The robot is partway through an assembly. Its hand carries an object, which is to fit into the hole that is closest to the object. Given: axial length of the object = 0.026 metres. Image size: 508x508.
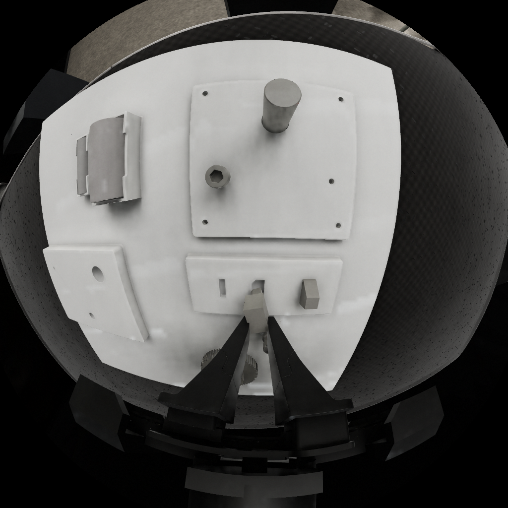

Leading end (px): (257, 297)
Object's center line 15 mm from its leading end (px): (257, 310)
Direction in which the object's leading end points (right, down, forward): [0.05, -0.39, 0.92]
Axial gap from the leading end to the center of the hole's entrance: 4 mm
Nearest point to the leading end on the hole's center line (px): (257, 293)
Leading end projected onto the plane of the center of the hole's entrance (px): (258, 294)
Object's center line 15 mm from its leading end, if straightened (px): (257, 310)
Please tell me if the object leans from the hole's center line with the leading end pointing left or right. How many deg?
1° right
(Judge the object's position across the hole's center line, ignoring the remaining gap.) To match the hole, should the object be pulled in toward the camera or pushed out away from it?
Pulled in
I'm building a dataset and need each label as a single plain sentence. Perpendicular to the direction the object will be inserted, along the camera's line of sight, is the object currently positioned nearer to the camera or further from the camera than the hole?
It is positioned further from the camera.
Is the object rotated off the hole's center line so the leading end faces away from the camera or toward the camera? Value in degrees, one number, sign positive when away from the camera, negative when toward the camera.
-2
